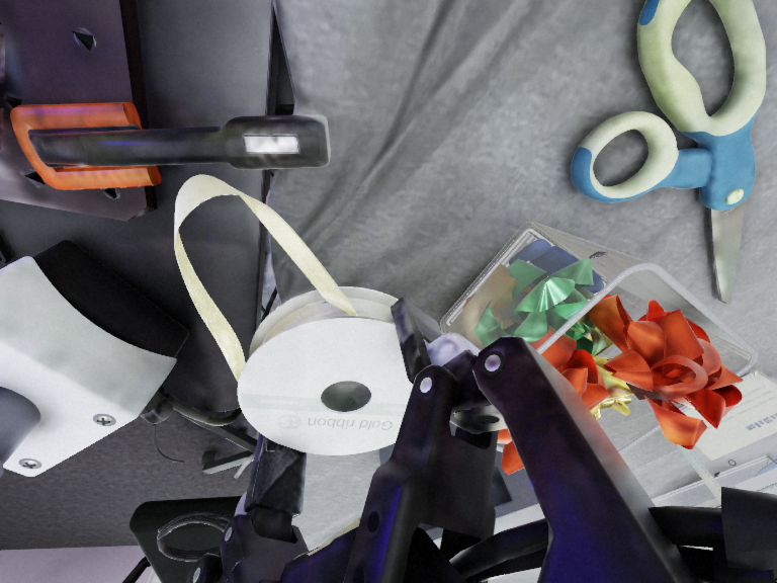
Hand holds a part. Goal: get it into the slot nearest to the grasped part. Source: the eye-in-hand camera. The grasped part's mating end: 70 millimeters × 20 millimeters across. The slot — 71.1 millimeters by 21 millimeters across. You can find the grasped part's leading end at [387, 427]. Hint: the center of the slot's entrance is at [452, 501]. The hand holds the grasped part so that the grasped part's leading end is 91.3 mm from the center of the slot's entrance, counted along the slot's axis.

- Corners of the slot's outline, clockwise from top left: [401, 502], [498, 465], [512, 500], [406, 538]
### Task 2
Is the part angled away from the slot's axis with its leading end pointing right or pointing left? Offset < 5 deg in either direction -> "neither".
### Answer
neither
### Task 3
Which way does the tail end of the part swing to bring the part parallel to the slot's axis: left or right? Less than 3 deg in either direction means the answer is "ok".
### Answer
ok
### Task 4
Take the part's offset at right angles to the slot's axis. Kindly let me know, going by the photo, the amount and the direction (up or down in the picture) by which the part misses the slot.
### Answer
Up, 2 mm
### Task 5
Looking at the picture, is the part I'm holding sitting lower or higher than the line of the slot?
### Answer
higher
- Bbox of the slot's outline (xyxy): [401, 465, 512, 538]
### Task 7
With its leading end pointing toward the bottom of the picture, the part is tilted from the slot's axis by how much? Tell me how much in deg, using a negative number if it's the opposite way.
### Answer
0
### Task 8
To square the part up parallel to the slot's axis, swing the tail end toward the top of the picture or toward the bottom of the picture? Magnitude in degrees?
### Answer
0 deg
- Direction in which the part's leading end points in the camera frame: [0.44, 0.73, 0.53]
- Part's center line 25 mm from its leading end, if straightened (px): [363, 399]
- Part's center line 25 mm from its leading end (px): [363, 399]
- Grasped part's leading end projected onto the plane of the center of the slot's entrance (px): [450, 497]
